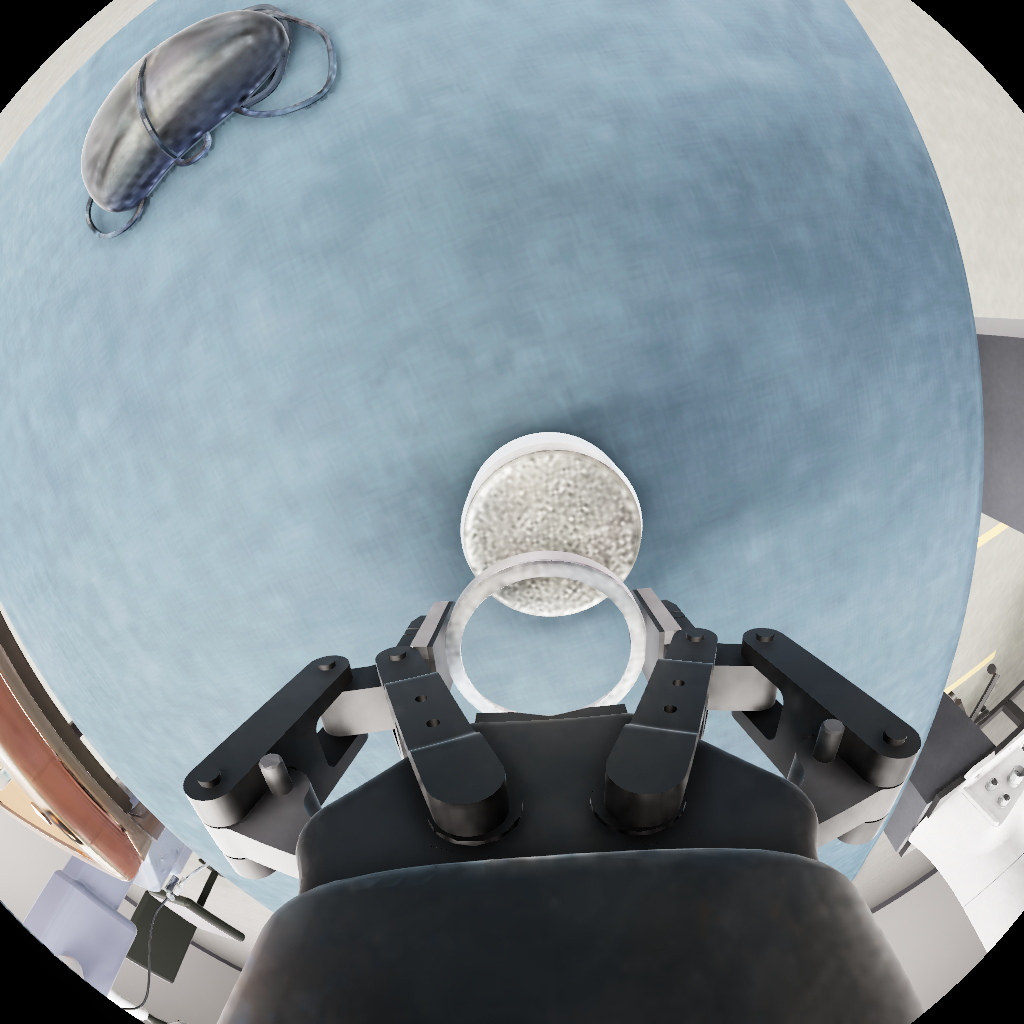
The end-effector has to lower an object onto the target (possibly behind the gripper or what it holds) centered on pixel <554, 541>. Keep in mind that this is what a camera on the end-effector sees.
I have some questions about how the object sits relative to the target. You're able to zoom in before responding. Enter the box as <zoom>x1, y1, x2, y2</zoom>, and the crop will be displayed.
<zoom>340, 240, 800, 700</zoom>
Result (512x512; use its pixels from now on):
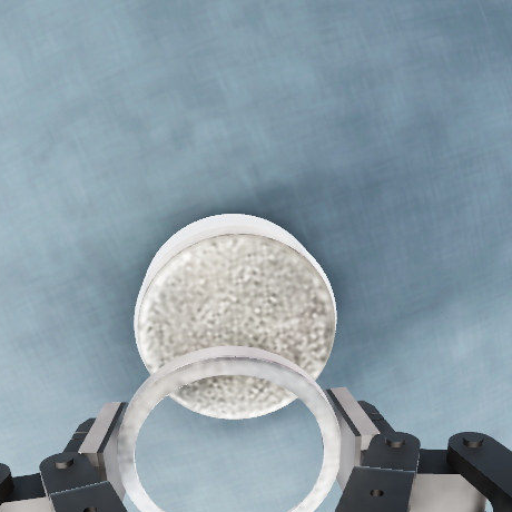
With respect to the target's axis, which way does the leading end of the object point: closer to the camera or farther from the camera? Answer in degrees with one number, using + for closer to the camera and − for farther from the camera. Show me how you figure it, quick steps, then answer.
If it were straight, the object would be seen about 36° from end-on
It's seen about 31° from end-on
Its tail end leans 36 - 31 = 5° closer to the camera, so its leading end points farther from the camera
Answer: -5
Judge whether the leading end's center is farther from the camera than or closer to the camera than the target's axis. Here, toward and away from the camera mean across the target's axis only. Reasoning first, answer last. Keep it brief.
Leading end at (228, 448), target at (238, 335)
Gap along the axis ≈ 9.5 mm
Pushed straight on, it lands at (227, 430)
Its miss has a component of 92.6 px farther from the camera
Scale that way ≈ 3.04 px/mm
Offset = 92.6 / 3.04 = 30.5 mm
Answer: Farther
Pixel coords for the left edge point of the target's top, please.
(138, 348)
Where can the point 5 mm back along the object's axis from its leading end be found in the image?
(229, 457)
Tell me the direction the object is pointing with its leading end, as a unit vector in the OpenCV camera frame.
[0.03, -0.24, 0.97]
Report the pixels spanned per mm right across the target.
3.6
